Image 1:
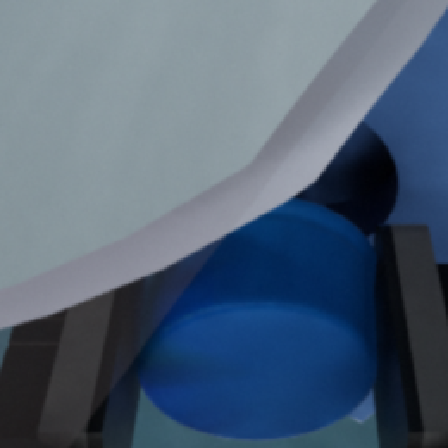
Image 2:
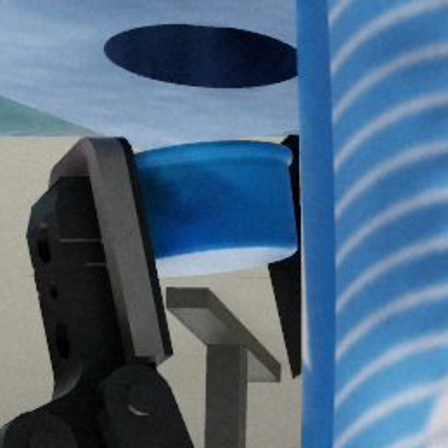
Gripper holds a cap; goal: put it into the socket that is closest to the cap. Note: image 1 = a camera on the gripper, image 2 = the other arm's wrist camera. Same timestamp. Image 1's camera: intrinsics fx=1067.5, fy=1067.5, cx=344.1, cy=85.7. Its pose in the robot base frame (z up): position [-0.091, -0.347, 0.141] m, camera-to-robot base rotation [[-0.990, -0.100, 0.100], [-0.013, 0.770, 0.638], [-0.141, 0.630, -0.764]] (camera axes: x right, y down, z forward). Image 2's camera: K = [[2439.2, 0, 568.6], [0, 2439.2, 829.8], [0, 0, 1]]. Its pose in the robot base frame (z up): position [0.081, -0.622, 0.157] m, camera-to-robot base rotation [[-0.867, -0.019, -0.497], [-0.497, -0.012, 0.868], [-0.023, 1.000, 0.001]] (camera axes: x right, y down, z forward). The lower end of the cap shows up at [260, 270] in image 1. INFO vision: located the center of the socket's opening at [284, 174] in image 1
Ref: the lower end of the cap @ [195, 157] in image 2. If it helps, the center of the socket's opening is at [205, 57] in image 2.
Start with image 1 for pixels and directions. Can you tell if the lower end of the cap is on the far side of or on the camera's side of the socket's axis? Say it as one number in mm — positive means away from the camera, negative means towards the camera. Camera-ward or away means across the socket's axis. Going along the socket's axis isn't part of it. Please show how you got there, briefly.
Image 1: leading end at [260, 270], socket at [284, 174]
Image 2: leading end at [195, 157], socket at [205, 57]
Let g be the gap along the axis, d the offset away from image 1's camera, and s the offset to the right in image 1
s ≈ 0.2 mm
In image 1 it looks 13.5 mm out along the axis: 0.71 g + 0.7 d = 13.5
In image 2 it looks 16.2 mm out along the axis: 0.96 g + 0.25 d + 0.16 s = 16.2
Solving: g = 16.1 mm, d = 3.0 mm
Answer: 3.0
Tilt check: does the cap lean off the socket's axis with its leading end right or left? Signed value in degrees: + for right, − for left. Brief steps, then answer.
Leading end at [260, 270]
10 mm back along its center line: [259, 329]
If it were straight, that would be at [245, 328]
The difference has a component of 13.3 px right
At about 7.65 px/mm, that's 13.3 / 7.65 = 1.7 mm
Its back end leans asin(1.7 / 10) = 10° that way, so its leading end points left
Answer: -10
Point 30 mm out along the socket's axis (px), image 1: [241, 339]
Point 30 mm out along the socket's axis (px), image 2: [201, 236]
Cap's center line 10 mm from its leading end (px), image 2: [204, 217]
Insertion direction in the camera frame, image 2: [0.02, -1.00, 0.00]
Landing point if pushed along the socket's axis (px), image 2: [197, 61]
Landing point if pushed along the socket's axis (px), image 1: [282, 187]
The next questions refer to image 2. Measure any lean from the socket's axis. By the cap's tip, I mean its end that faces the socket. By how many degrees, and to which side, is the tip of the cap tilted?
10° to the left
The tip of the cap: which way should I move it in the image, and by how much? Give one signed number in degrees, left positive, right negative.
-10°
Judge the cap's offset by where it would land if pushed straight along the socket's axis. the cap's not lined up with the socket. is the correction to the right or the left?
to the right
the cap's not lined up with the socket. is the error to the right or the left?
to the left
